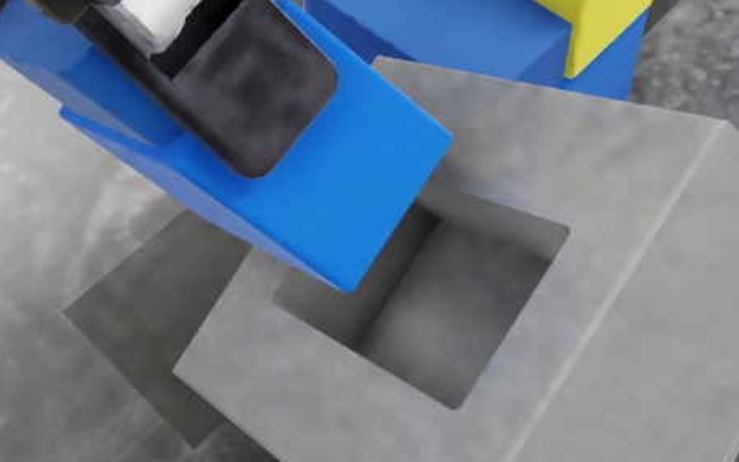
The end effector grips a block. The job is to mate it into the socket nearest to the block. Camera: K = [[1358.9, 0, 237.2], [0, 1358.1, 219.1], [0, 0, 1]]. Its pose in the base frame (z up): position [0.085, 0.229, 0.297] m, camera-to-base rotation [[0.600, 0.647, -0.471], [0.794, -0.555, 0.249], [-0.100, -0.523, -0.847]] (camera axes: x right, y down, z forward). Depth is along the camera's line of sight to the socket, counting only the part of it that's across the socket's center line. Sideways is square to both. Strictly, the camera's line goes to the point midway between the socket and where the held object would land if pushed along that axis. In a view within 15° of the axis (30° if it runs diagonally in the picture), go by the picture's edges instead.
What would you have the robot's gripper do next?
Shift the block 3 mm toward the bottom of the picture and 27 mm to the near side. Then push it straight in.

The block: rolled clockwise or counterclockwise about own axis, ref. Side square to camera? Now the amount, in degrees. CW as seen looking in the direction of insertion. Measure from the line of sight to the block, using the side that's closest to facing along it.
8 deg counterclockwise

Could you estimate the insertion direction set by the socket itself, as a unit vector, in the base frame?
[0.56, 0.41, -0.72]

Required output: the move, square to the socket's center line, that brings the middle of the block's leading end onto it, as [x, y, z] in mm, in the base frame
[22.4, -6.3, 13.7]

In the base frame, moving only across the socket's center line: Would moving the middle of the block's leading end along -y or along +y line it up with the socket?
-y

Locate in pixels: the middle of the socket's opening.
(403, 269)

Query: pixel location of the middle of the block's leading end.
(316, 182)

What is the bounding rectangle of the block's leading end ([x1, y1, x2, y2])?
[203, 91, 456, 296]

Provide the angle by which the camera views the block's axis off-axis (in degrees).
62

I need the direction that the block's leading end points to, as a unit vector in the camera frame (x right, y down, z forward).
[0.73, 0.52, 0.44]

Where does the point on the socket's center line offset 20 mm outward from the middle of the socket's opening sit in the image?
(319, 208)

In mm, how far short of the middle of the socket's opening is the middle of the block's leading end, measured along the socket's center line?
9 mm

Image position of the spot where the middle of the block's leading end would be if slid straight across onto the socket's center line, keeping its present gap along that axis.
(367, 243)

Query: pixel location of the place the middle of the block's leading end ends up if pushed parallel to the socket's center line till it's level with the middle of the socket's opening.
(349, 206)

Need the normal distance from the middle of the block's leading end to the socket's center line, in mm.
27
